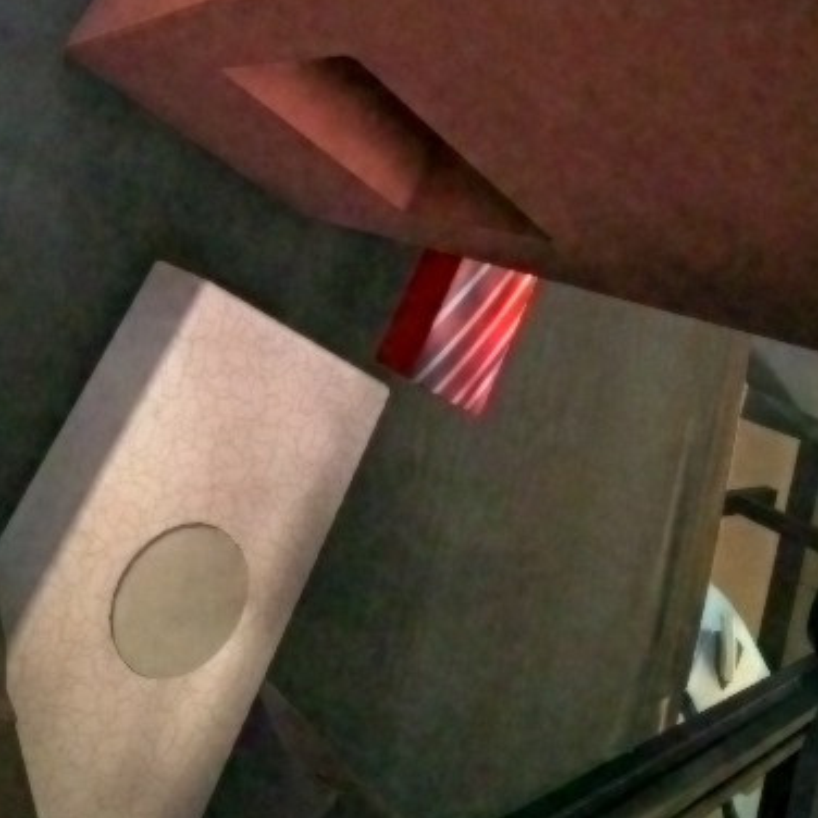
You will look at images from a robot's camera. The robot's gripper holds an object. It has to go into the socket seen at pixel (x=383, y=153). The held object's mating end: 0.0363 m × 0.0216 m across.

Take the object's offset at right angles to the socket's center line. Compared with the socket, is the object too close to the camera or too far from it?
Too far

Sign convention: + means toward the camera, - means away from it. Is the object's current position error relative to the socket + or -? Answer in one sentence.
The error is -.

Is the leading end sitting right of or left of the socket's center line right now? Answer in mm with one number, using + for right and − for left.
-3.6

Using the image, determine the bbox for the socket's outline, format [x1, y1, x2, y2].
[218, 54, 556, 242]

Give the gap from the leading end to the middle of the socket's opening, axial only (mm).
25.2 mm

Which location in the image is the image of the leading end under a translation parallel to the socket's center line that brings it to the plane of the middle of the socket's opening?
x=340, y=182

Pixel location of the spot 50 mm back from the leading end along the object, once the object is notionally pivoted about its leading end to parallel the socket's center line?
x=111, y=635

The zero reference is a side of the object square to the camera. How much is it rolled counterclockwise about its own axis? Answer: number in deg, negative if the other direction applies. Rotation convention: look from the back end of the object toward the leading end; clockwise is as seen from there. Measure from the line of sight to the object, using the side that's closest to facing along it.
-32

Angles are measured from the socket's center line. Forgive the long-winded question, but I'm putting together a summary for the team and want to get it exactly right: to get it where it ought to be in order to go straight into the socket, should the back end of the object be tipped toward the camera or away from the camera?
Away

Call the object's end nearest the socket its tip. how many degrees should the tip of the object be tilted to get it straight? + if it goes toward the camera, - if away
+3°

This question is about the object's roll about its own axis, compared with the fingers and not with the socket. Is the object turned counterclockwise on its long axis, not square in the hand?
Yes

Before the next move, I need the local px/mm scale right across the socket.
8.2

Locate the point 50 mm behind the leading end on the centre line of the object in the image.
x=106, y=644

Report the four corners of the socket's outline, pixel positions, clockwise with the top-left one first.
x=218, y=69, x=351, y=54, x=556, y=242, x=401, y=210

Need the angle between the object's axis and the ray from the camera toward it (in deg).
88 degrees

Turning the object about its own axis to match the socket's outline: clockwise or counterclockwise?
Clockwise

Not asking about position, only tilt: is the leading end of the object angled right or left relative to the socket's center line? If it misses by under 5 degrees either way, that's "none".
none

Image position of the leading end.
x=270, y=320
